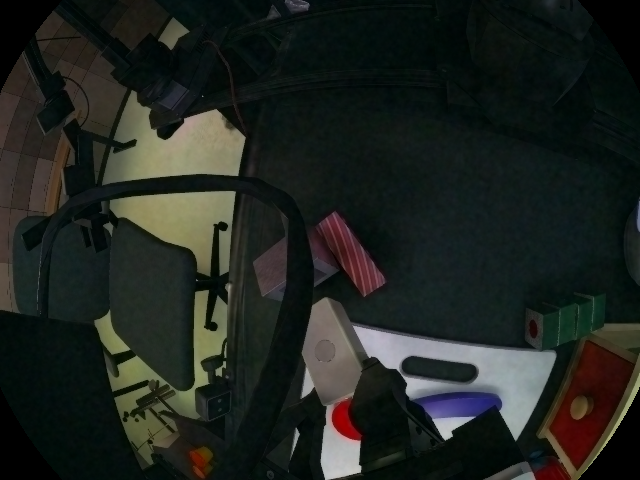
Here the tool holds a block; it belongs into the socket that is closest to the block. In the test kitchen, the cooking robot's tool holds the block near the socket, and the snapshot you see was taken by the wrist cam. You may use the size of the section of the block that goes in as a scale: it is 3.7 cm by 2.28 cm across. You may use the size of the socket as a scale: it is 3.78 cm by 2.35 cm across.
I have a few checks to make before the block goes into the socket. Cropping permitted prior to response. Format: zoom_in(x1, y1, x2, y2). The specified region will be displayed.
zoom_in(210, 250, 440, 480)
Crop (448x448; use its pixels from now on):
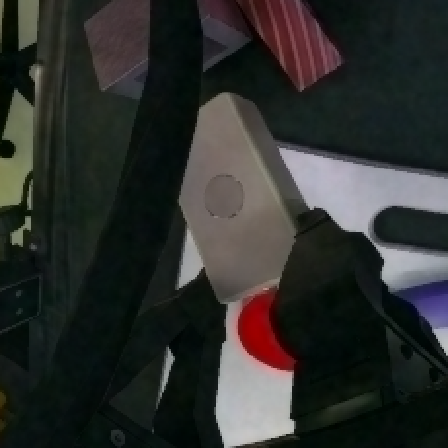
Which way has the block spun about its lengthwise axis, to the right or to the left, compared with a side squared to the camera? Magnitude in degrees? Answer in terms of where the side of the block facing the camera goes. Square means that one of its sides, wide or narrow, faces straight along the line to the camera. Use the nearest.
Left, 25 degrees
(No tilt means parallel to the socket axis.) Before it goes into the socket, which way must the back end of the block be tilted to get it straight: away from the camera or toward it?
The back end must be tilted 4° away from the camera.
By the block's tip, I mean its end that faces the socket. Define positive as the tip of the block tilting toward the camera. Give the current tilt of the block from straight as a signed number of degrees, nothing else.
-4
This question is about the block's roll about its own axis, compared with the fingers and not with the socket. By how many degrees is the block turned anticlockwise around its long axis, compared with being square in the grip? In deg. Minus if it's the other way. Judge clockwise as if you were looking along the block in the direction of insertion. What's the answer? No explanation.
-1
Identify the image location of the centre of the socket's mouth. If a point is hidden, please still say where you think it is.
(181, 63)
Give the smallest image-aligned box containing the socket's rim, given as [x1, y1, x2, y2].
[132, 32, 229, 89]
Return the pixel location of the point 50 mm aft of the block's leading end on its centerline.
(253, 232)
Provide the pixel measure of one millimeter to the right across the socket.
2.3
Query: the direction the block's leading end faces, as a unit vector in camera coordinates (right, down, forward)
[-0.35, -0.70, 0.62]
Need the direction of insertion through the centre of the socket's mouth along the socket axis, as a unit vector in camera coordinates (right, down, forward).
[-0.36, -0.74, 0.57]
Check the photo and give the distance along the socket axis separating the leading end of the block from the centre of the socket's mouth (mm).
28.5 mm
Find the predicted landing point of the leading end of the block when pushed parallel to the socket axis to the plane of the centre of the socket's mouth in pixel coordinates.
(181, 58)
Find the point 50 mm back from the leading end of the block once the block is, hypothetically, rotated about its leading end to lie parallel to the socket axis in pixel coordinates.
(253, 233)
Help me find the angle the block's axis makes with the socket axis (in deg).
4 degrees
